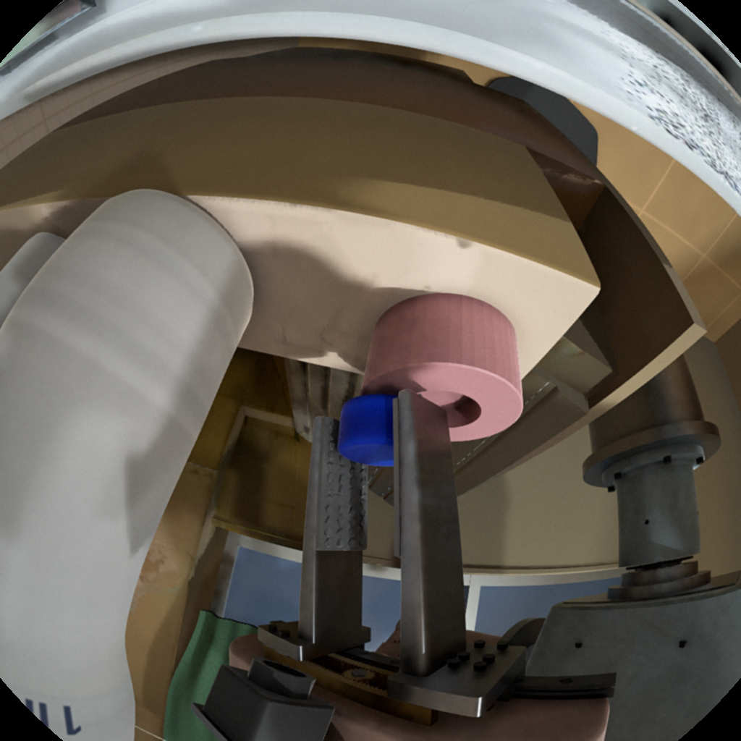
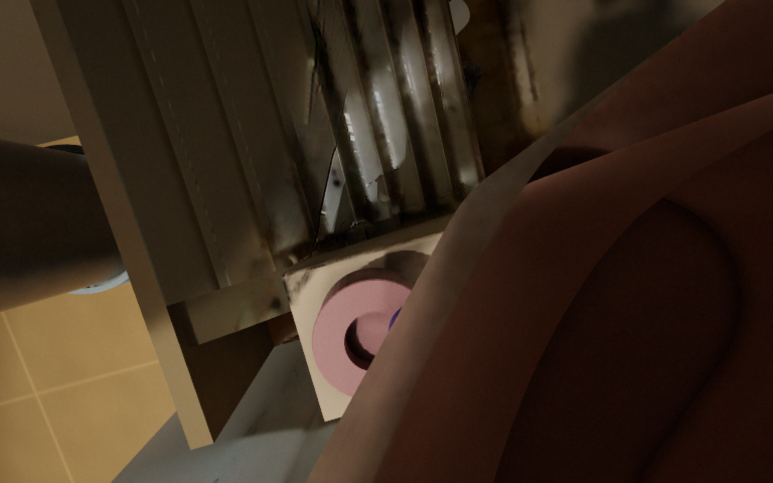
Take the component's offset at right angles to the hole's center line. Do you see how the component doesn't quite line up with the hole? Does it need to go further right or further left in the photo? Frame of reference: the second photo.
It needs to go further left.
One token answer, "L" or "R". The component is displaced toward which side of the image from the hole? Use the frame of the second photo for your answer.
R
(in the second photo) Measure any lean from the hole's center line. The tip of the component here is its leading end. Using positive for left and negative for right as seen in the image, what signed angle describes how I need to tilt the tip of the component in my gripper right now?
6°
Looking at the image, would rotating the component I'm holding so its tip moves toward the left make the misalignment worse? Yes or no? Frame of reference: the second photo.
No
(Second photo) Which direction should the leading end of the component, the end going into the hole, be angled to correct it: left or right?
left
